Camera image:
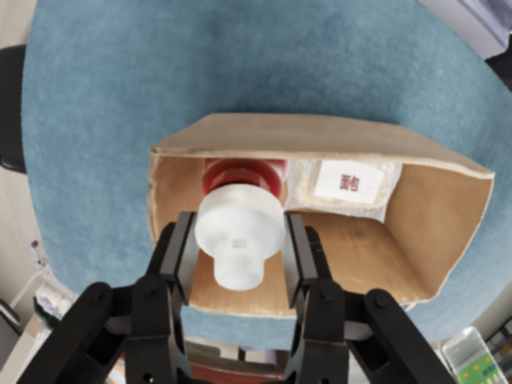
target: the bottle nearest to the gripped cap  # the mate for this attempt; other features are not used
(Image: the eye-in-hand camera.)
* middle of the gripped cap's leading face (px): (240, 216)
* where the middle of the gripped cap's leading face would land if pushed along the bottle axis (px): (241, 209)
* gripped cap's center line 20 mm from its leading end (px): (239, 249)
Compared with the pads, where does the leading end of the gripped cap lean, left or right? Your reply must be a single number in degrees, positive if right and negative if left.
+0.2
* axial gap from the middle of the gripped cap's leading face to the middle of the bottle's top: 6.3 mm
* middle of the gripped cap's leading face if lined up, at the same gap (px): (236, 215)
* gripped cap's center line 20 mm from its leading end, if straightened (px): (237, 241)
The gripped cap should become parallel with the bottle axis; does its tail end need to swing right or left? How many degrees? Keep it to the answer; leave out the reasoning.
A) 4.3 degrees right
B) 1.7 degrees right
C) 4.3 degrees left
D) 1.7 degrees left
C
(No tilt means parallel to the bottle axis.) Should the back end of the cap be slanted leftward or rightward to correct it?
It should be slanted leftward.
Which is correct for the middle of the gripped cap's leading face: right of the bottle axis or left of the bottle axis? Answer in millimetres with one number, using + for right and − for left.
+2.1
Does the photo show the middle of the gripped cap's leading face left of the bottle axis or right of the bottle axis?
right
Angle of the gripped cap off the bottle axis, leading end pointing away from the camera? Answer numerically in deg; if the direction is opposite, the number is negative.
-13.5
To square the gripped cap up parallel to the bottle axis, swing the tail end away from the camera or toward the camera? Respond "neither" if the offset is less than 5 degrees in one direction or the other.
toward
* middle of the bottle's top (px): (237, 209)
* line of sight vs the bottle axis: 31.2 degrees
